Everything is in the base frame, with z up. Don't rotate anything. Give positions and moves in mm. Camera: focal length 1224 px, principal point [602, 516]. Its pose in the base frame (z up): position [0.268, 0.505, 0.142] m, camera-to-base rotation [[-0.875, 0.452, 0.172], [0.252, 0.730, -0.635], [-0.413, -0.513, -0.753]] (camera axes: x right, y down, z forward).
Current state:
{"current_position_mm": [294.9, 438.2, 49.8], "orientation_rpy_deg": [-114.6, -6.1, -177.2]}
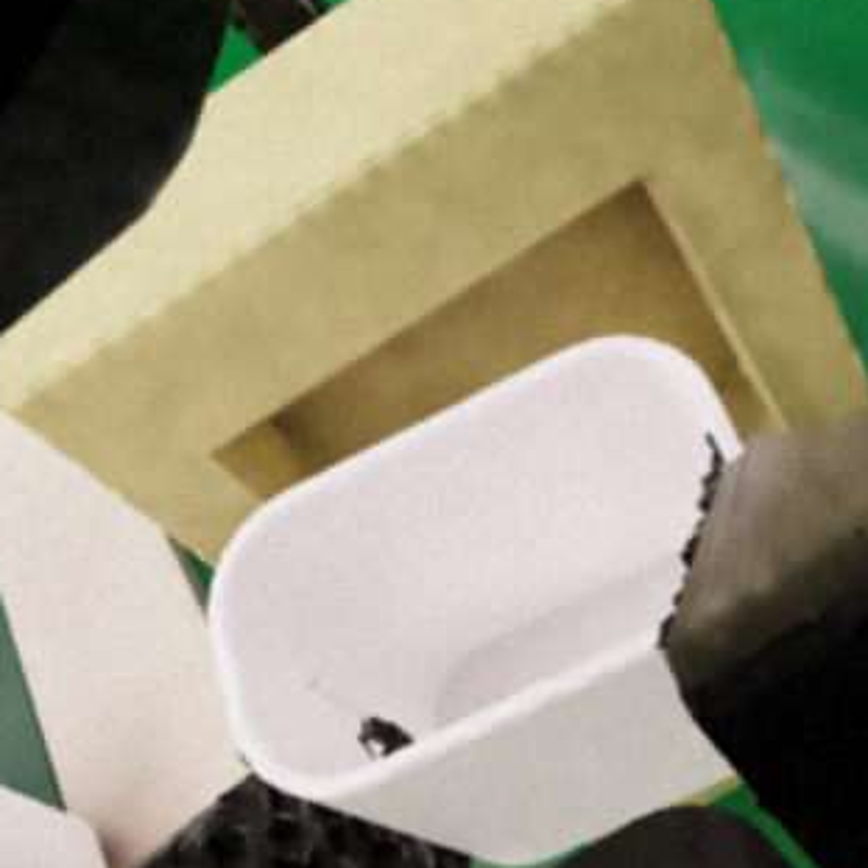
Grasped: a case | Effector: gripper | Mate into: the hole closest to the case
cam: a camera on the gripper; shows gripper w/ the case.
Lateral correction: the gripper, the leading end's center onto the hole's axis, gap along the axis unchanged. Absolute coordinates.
[290.3, 437.8, 48.3]
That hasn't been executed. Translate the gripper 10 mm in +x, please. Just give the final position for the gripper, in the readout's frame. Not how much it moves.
[304.9, 438.2, 49.8]
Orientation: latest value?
[-114.6, -6.1, -177.2]
